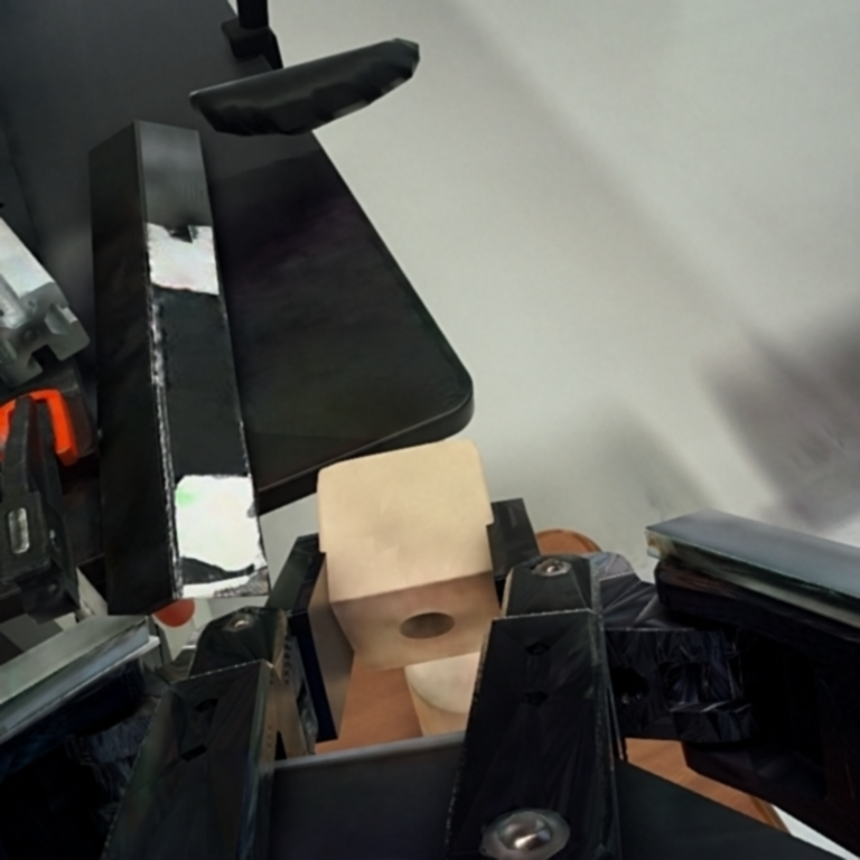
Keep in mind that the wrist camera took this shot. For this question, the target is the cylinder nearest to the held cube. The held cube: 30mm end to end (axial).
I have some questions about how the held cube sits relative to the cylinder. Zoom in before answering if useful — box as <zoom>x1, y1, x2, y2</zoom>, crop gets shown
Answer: <zoom>300, 500, 650, 850</zoom>
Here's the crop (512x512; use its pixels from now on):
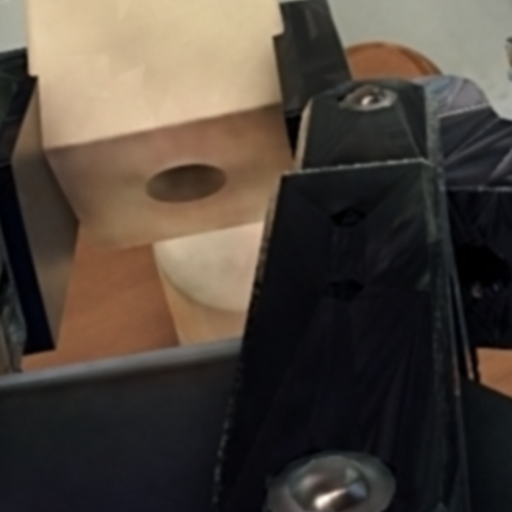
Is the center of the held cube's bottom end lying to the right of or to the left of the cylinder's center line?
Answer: left
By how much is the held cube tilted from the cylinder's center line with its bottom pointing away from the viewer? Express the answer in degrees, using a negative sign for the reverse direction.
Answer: -1
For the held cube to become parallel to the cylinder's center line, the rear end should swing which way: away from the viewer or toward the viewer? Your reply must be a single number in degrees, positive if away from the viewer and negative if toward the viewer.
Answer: -1
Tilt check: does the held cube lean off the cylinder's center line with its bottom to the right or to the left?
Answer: right
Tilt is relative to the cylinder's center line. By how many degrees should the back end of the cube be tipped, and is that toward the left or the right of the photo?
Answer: 4°, toward the right.
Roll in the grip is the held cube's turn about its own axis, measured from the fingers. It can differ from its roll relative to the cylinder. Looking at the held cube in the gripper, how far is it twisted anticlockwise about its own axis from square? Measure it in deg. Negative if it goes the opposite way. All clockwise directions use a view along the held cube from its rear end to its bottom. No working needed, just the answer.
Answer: +1
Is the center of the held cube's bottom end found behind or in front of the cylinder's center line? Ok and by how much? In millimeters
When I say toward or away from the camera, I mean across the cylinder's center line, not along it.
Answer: in front, 4.5 mm
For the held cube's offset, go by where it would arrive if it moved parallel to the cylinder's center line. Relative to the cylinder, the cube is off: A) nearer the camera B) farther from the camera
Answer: A
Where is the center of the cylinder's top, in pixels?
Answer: [237, 221]
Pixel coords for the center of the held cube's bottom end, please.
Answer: [191, 137]
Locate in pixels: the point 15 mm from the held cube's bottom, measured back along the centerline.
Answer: [172, 82]
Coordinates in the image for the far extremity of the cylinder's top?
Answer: [223, 140]
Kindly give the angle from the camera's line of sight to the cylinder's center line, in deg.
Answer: 23°
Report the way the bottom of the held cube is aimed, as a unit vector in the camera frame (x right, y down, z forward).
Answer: [0.16, 0.60, 0.78]
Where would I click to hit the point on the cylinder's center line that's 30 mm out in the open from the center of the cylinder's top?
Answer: [225, 137]
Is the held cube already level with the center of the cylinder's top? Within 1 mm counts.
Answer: no
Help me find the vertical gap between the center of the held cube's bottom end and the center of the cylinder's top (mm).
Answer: 41.0 mm
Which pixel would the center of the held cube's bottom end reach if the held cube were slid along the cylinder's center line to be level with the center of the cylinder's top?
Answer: [213, 253]
